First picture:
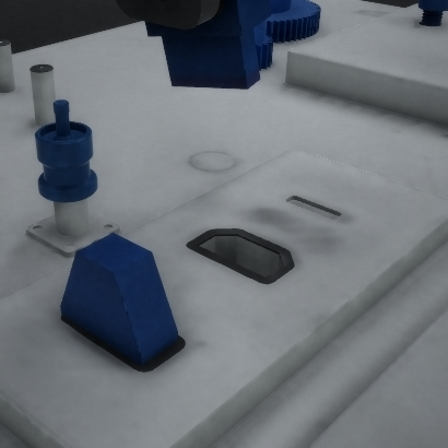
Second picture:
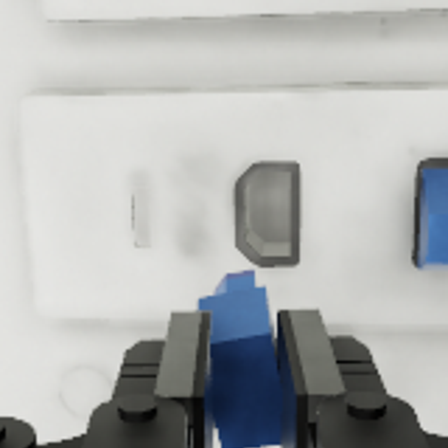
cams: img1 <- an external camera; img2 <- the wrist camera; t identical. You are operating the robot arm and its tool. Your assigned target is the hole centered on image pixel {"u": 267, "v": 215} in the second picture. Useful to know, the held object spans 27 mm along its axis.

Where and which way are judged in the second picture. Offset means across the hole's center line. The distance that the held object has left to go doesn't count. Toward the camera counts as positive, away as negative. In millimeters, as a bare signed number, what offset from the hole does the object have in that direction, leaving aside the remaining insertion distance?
-11
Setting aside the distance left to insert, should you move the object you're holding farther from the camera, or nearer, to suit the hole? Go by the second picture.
Nearer
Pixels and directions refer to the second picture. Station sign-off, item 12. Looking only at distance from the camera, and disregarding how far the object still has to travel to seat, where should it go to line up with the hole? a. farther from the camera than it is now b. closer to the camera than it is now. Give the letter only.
b
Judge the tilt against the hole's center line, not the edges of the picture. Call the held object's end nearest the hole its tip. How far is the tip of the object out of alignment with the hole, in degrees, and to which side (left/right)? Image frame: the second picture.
10 degrees, left
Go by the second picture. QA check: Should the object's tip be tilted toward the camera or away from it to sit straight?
The tip should be tilted 6° away from the camera.
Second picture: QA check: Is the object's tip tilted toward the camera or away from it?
The tip is tilted 6° toward the camera.
